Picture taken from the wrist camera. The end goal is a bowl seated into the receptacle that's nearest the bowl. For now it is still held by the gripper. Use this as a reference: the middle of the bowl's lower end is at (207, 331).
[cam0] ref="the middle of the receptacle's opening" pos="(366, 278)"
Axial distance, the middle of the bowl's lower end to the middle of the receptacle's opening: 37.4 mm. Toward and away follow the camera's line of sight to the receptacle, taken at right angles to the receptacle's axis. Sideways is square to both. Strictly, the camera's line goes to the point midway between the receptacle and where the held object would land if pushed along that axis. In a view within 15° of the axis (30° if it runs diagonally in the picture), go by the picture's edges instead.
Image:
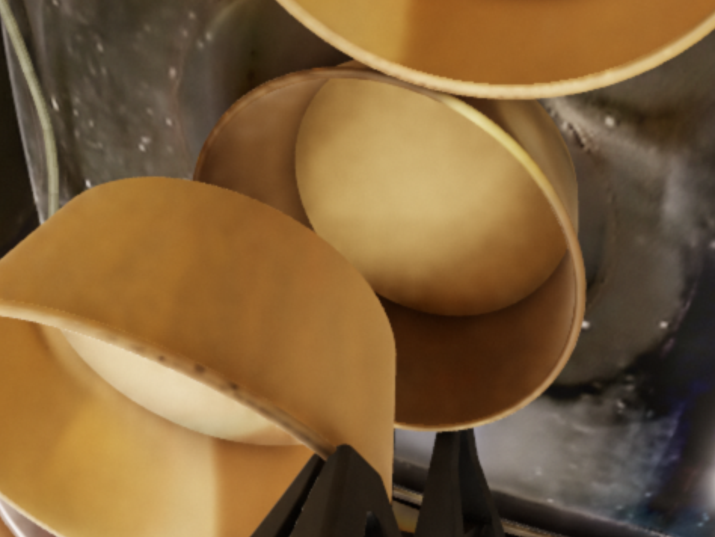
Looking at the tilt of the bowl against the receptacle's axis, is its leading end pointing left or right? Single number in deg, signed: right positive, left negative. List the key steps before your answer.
Leading end at (207, 331)
50 mm back along its center line: (146, 459)
If it were straight, that would be at (104, 433)
The difference has a component of 48.3 px right
At about 3.67 px/mm, that's 48.3 / 3.67 = 13.2 mm
Its rear end leans asin(13.2 / 50) = 15° that way, so its leading end points left
Final answer: -15

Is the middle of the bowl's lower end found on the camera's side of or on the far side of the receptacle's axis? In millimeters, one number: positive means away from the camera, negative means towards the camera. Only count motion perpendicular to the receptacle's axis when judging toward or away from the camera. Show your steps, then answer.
Leading end at (207, 331), receptacle at (366, 278)
Gap along the axis ≈ 37.4 mm
Pushed straight in, it lands at (267, 269)
Its miss has a component of 57.3 px away from the camera
Scale that way ≈ 2.08 px/mm
Offset = 57.3 / 2.08 = 27.5 mm
Final answer: 27.5

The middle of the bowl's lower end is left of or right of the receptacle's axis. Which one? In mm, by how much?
Left, 27.2 mm

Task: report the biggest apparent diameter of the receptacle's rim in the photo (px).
409 px

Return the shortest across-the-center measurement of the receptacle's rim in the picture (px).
313 px

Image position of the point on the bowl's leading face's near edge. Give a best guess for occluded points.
(291, 216)

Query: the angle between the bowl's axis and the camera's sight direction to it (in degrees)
53 deg

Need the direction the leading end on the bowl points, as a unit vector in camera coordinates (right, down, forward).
[0.26, -0.51, 0.82]
